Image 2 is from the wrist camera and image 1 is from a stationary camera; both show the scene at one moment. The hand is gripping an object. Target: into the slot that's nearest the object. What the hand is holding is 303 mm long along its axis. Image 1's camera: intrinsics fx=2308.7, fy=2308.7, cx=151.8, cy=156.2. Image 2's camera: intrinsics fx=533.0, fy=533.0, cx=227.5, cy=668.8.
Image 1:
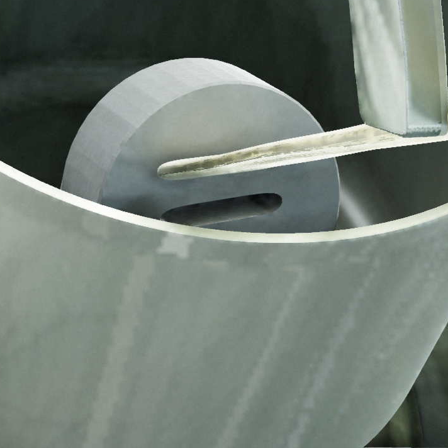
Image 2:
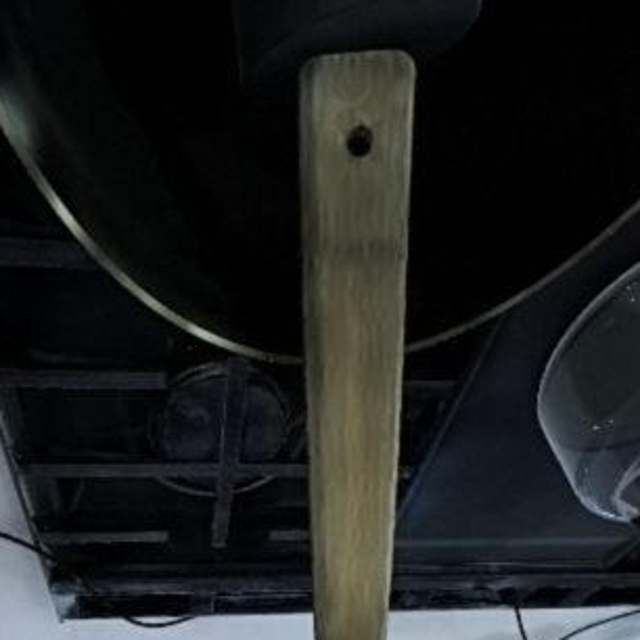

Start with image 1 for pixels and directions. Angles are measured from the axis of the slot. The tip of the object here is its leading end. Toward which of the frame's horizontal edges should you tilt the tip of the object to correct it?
Toward the top edge

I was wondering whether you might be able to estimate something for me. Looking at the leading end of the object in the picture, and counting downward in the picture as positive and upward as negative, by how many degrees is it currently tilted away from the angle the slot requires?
+20.2°

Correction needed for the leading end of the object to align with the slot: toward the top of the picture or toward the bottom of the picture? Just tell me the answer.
Down

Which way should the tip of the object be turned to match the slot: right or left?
Left

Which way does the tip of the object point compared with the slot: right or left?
Right
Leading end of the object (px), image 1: (216, 165)
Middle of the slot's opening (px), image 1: (221, 210)
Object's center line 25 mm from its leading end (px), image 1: (248, 156)
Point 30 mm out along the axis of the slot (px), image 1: (277, 251)
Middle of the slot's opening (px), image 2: (354, 58)
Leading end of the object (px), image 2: (355, 59)
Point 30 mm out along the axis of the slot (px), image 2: (358, 207)
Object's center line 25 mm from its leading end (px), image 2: (355, 179)
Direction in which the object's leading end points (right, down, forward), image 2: [-0.06, -0.98, -0.21]
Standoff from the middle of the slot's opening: 3.4 mm
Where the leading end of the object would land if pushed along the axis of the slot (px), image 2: (354, 39)
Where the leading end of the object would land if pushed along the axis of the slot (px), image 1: (210, 161)

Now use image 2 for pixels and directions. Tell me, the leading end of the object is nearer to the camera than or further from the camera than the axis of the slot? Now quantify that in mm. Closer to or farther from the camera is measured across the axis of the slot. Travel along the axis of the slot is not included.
12.1 mm nearer

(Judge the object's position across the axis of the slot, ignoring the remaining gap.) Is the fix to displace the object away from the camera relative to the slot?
Yes
